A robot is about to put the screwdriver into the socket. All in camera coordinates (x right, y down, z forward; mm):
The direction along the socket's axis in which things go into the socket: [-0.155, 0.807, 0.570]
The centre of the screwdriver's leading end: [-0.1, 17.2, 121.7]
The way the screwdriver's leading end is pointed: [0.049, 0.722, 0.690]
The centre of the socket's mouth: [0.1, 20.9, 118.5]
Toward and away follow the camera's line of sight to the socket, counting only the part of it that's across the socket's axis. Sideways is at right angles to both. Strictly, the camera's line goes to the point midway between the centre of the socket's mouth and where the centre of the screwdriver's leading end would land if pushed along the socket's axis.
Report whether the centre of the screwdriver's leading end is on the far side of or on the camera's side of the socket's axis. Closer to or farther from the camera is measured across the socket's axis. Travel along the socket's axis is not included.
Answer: far side

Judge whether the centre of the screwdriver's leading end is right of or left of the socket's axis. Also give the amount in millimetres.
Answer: 1.1 mm left

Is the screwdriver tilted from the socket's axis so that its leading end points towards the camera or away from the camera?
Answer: away

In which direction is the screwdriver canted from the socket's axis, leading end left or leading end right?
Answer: right
